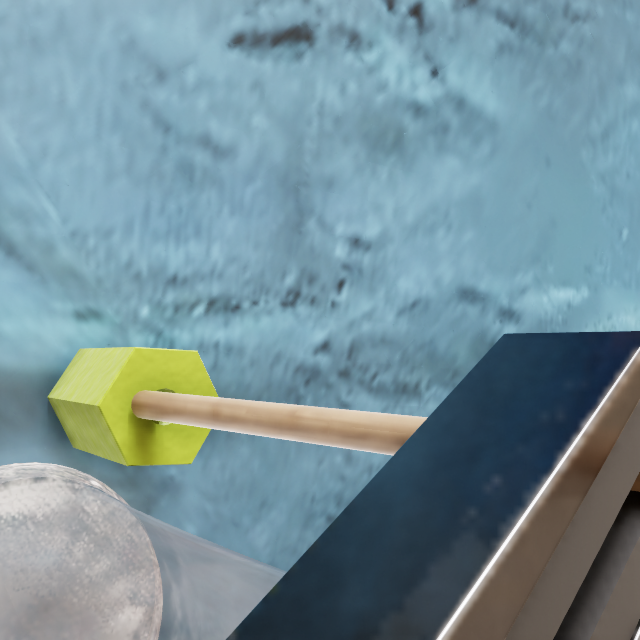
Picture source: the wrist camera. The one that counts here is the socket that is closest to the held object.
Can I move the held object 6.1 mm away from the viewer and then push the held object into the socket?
No. Tilt the held object's rear end 8° toward the viewer, pivoting on its leading end. Then make that move, and slide it straight in.
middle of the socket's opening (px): [164, 406]
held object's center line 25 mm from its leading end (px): [198, 411]
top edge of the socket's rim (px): [167, 388]
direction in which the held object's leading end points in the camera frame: [-0.67, 0.02, 0.74]
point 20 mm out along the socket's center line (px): [197, 411]
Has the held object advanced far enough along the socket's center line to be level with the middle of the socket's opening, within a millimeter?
yes
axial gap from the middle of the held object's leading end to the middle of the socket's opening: 0.7 mm
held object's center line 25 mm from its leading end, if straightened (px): [183, 410]
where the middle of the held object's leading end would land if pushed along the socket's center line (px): [141, 404]
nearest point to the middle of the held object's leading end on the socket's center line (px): [165, 406]
